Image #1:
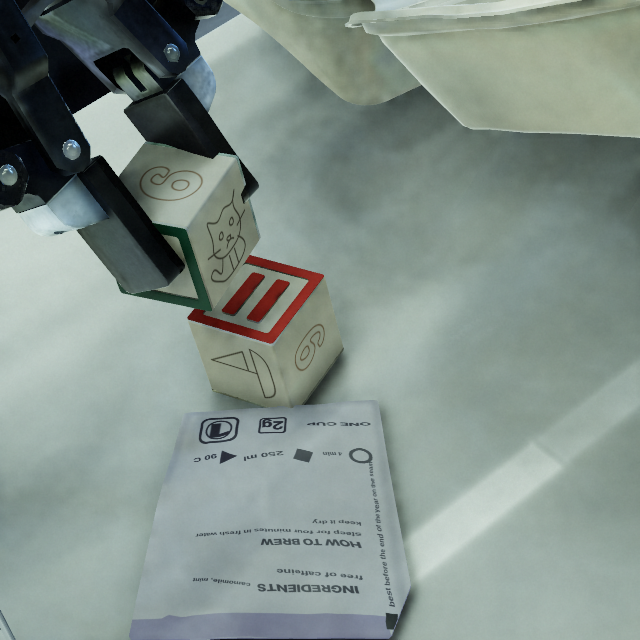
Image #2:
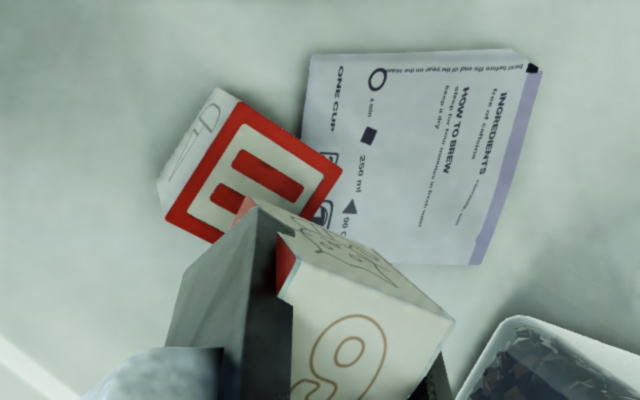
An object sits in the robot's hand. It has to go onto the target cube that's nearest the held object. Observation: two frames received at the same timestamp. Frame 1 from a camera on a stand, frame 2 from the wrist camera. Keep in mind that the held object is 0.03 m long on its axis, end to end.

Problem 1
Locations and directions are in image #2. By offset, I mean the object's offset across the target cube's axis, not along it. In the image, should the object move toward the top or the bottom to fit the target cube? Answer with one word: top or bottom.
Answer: top
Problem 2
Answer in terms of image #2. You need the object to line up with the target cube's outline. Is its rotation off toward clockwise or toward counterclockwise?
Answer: It's off toward counterclockwise.
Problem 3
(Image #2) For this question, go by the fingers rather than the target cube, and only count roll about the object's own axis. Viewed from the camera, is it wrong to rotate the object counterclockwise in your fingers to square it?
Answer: Yes
